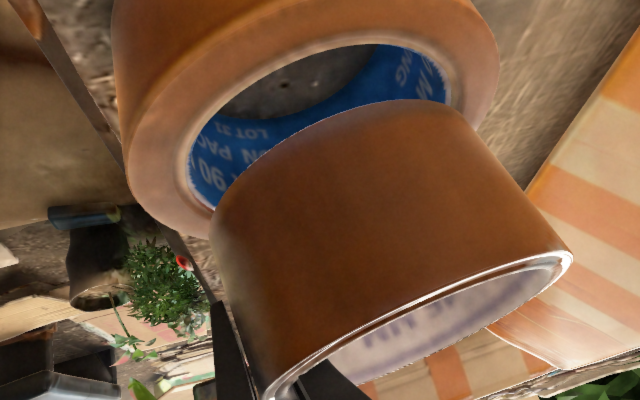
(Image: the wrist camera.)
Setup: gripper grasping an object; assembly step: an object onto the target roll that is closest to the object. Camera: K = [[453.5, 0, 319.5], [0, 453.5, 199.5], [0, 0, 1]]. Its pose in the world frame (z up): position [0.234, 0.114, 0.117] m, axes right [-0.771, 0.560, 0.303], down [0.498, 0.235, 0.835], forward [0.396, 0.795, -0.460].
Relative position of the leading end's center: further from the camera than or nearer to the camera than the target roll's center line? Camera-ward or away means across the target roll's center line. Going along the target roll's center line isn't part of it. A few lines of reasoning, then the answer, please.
Leading end at [345, 202], target roll at [324, 154]
Gap along the axis ≈ 7.2 mm
Pushed straight on, it lands at [337, 184]
Its miss has a component of 32.2 px further from the camera
Scale that way ≈ 1.64 px/mm
Offset = 32.2 / 1.64 = 19.6 mm
=> further
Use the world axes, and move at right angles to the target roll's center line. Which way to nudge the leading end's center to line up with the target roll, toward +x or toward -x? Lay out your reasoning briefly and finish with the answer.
Move to the right ≈ -0.6 mm, along [-0.92, 0.40, 0.00]
Move further from the camera ≈ -19.6 mm, along [0.40, 0.92, 0.00]
x: -0.6 × -0.92 + -19.6 × 0.4 = -7.3 mm
=> -x
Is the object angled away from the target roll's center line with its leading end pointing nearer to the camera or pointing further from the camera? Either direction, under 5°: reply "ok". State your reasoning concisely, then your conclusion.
Leading end at [345, 202]
30 mm back along its center line: [385, 286]
If it were straight, that would be at [379, 289]
The difference has a component of 0.5 px nearer to the camera
At about 0.89 px/mm, that's 0.5 / 0.89 = 0.6 mm
Its tail end leans asin(0.6 / 30) = 1° that way, so its leading end points further from the camera
=> ok
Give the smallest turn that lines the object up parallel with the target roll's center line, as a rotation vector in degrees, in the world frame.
[1, 4, 0]
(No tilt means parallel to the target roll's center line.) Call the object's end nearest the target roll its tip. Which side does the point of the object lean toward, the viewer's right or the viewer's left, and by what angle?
The viewer's left, 4°
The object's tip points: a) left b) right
a
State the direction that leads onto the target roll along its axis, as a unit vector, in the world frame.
[0.00, 0.00, -1.00]
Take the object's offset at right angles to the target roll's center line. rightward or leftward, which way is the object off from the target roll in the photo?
rightward
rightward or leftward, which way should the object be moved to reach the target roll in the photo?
leftward
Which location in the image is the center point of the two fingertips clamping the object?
[240, 299]
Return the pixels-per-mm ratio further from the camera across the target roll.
1.9
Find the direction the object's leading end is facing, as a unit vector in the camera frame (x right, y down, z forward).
[-0.36, -0.80, 0.48]
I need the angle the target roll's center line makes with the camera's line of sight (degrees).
57°
